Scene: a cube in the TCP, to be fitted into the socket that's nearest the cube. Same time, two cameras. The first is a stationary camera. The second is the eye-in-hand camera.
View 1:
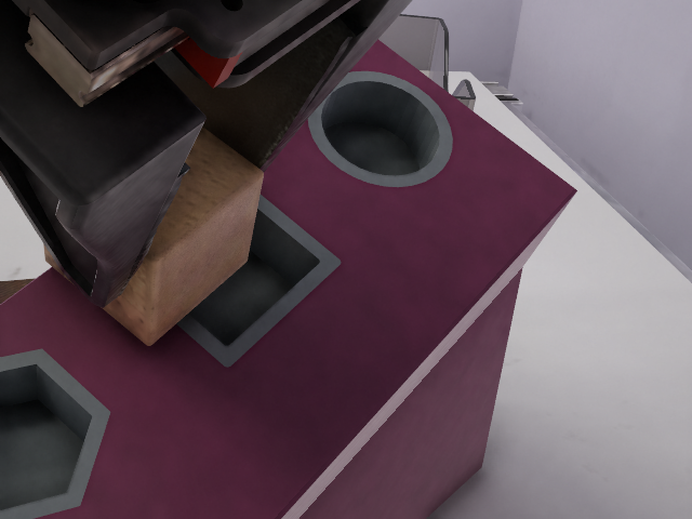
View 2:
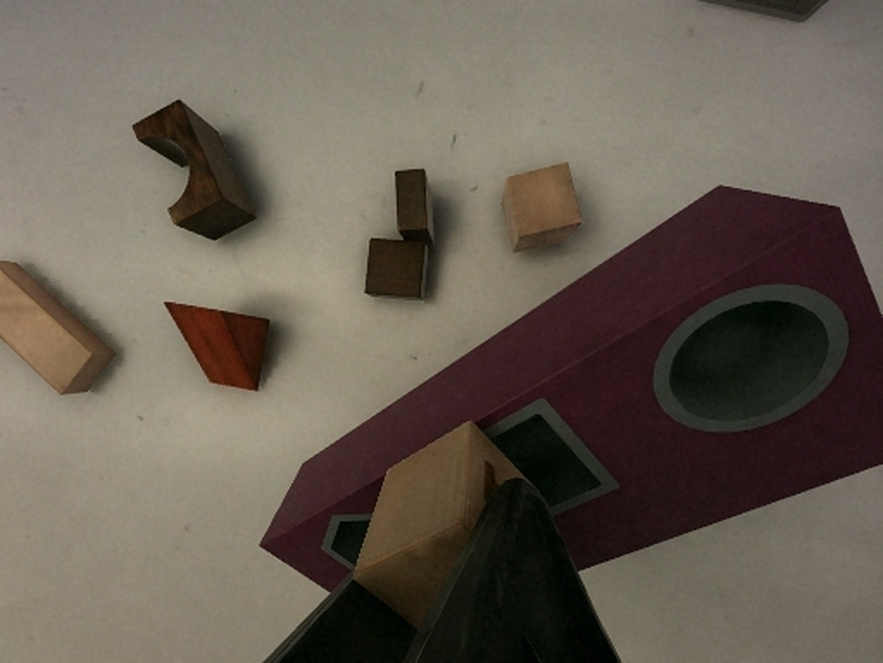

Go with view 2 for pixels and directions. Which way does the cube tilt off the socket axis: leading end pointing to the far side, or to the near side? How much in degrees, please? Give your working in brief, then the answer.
If it were straight, the cube would be seen about 49° from end-on
It's seen about 47° from end-on
Its back end leans 49 - 47 = 2° to the near side, so its leading end points to the far side
=> 2° to the far side
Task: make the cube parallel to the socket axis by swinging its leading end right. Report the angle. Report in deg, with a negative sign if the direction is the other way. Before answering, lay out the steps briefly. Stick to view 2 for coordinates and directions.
Leading end at (462, 479)
20 mm back along its center line: (456, 548)
If it were straight, that would be at (459, 550)
The difference has a component of 2.9 px left
At about 4.36 px/mm, that's 2.9 / 4.36 = 0.7 mm
Its back end leans asin(0.7 / 20) = 2° that way, so its leading end points right
=> -2
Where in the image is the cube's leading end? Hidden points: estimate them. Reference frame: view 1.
(148, 261)
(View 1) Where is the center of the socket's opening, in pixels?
(223, 257)
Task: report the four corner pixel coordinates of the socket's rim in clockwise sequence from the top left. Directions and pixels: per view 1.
(120, 253), (220, 177), (321, 261), (226, 347)
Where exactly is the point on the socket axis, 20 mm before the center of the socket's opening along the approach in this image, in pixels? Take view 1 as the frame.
(236, 204)
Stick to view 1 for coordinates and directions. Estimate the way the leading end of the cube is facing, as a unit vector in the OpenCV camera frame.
[-0.19, 0.57, 0.80]
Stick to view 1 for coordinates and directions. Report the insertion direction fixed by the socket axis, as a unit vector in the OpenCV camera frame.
[-0.24, 0.54, 0.81]
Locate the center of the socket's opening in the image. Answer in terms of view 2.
(521, 475)
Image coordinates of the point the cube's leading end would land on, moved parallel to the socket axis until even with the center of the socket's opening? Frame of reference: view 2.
(462, 474)
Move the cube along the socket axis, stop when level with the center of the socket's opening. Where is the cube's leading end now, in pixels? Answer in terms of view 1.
(148, 265)
